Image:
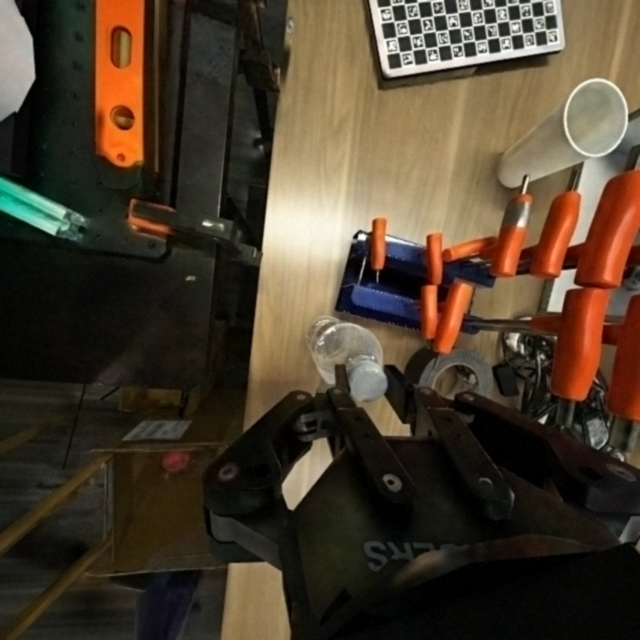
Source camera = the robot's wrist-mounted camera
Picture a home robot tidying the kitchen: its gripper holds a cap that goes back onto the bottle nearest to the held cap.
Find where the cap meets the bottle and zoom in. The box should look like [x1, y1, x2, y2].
[300, 320, 400, 420]
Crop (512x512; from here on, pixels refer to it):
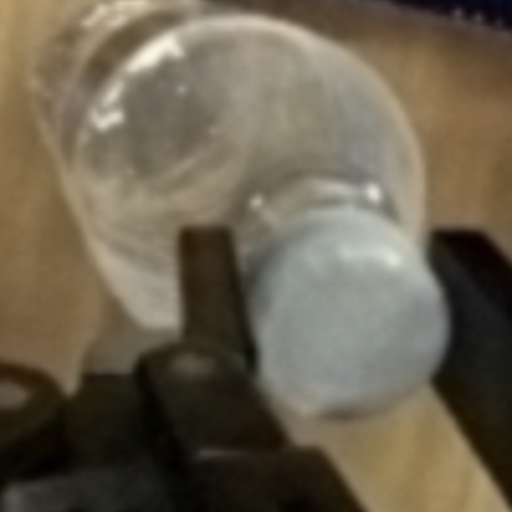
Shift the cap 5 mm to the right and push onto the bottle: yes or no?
No. Swing the cap's tail end 6 degrees to the right and 14 degrees toward the top of the picture, pivoting on its leading end. Then make that move, and slide it straight on.
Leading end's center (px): (331, 293)
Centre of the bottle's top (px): (333, 260)
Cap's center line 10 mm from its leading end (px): (347, 338)
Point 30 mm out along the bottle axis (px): (411, 335)
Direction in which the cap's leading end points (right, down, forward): [-0.01, -0.33, 0.94]
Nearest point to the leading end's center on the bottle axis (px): (366, 291)
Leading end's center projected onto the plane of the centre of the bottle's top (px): (301, 262)
